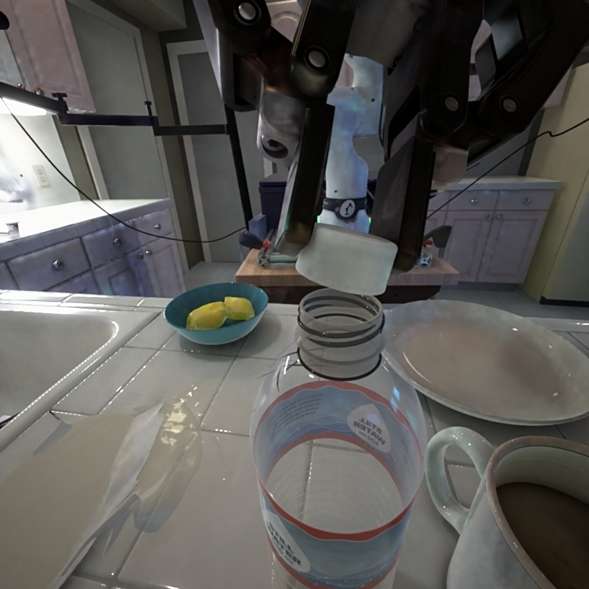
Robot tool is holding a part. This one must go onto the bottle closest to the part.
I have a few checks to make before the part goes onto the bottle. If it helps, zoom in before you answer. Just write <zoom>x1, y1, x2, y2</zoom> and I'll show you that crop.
<zoom>240, 190, 410, 360</zoom>
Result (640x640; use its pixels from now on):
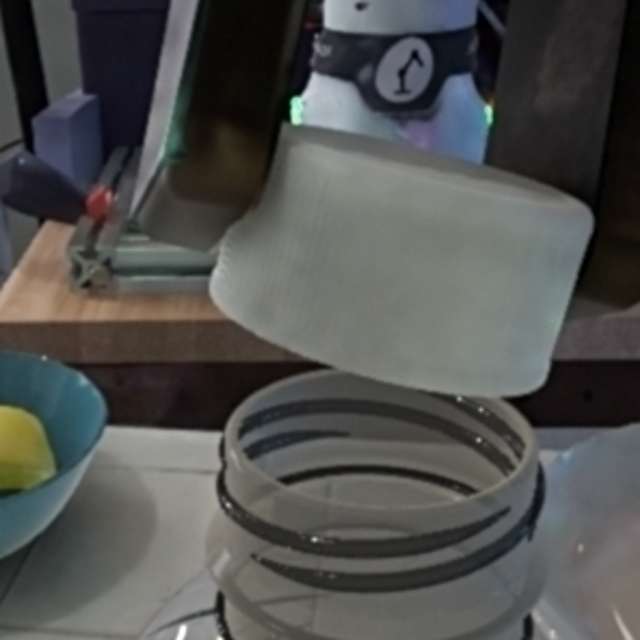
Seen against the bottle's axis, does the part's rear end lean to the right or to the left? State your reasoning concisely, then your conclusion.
Lower end at [374, 329]
10 mm back along its center line: [412, 201]
If it were straight, that would be at [379, 201]
The difference has a component of 32.5 px to the right
At about 14.04 px/mm, that's 32.5 / 14.04 = 2.3 mm
Its rear end leans asin(2.3 / 10) = 13° that way, so its lower end points to the left
=> right
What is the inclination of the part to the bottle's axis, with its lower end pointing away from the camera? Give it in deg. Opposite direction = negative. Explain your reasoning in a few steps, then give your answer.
If it were straight, the part would be seen about 67° from end-on
It's seen about 76° from end-on
Its rear end leans 76 - 67 = 9° further from the camera, so its lower end points nearer to the camera
=> -9
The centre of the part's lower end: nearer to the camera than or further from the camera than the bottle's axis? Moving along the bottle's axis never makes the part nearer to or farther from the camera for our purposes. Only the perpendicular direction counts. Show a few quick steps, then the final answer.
Lower end at [374, 329], bottle at [378, 429]
Gap along the axis ≈ 7.6 mm
Pushed straight on, it lands at [370, 418]
Its miss has a component of 9.9 px further from the camera
Scale that way ≈ 5.95 px/mm
Offset = 9.9 / 5.95 = 1.7 mm
=> further
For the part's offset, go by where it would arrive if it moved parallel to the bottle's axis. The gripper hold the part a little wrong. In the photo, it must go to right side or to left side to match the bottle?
Right side
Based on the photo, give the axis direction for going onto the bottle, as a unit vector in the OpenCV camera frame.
[0.03, 0.90, 0.44]
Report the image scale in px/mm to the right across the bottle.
13.1
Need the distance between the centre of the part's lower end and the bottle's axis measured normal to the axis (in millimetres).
1.8
